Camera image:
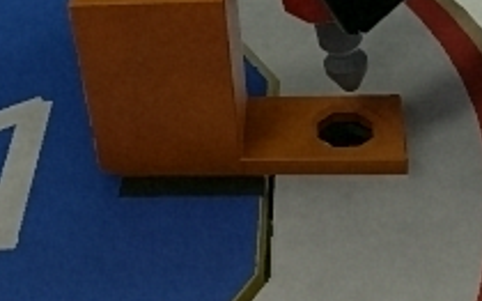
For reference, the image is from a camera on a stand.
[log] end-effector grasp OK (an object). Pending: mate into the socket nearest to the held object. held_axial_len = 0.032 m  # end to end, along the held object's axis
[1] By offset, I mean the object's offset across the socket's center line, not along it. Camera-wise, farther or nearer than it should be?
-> Farther
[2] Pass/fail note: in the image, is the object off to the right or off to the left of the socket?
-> Off to the right
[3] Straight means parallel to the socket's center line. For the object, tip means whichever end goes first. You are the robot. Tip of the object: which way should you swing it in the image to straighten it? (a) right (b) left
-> b
